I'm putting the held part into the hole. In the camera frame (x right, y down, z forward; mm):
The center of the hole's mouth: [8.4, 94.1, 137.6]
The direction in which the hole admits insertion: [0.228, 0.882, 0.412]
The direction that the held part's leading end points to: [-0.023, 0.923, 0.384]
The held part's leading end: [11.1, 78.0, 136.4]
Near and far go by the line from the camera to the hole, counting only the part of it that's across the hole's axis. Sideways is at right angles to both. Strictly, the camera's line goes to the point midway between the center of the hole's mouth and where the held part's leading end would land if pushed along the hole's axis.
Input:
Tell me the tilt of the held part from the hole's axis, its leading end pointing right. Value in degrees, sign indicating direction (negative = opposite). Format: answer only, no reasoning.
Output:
-15
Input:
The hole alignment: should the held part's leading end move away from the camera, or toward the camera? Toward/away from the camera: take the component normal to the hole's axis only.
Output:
toward
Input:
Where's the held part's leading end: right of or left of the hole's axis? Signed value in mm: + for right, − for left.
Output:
7.2
